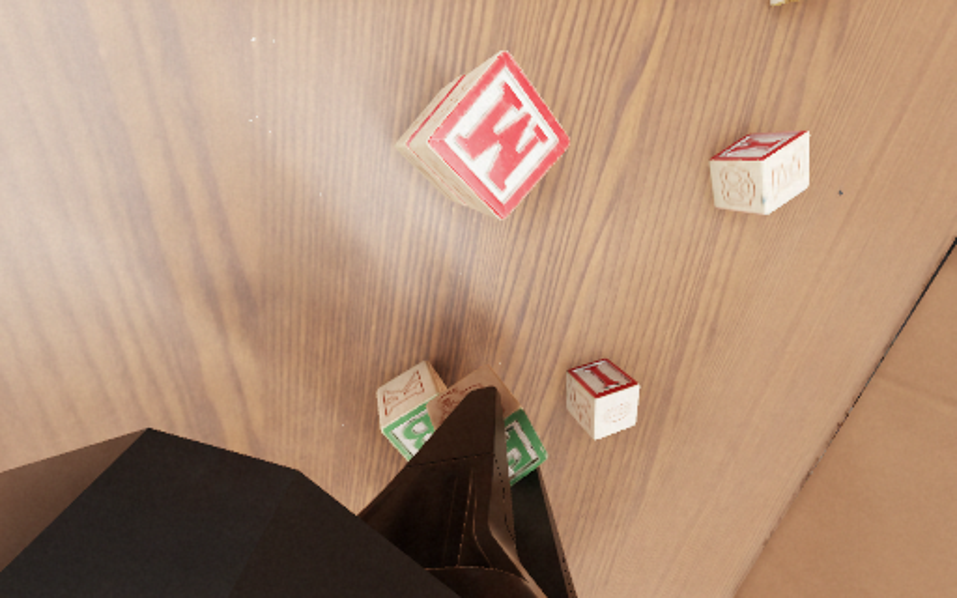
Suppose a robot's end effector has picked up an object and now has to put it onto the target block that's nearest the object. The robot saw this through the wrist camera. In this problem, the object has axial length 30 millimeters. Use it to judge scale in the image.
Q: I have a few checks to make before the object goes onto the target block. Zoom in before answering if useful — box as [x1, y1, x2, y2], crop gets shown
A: [310, 270, 610, 570]
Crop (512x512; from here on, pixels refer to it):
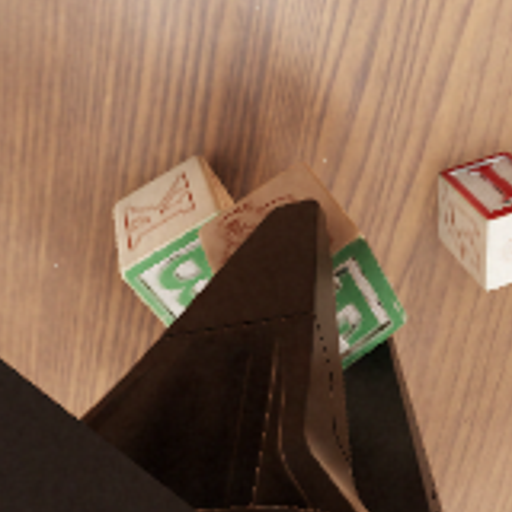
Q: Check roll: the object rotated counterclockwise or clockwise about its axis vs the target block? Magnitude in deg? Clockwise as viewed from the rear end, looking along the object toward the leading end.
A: 0°
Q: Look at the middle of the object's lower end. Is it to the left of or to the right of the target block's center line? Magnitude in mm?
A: right, 21.9 mm
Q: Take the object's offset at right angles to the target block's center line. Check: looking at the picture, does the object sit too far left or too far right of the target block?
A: Too far right
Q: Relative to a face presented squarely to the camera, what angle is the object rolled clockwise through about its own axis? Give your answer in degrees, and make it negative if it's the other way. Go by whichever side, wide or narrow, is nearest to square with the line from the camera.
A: -2
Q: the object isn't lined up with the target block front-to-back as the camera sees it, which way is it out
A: forward, toward the camera
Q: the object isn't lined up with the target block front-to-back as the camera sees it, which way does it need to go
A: back, away from the camera
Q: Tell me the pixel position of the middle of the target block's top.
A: [199, 277]
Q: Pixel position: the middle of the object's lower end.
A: [276, 233]
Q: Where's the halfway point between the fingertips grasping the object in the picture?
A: [322, 250]
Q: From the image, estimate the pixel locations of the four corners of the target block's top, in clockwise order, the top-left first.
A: [117, 274], [221, 209], [272, 280], [177, 340]
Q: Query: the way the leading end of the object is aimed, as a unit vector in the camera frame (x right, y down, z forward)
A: [-0.36, -0.33, 0.87]
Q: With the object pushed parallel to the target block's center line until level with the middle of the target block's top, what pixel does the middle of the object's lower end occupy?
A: [263, 206]
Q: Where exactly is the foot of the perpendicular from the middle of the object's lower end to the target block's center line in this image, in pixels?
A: [207, 309]
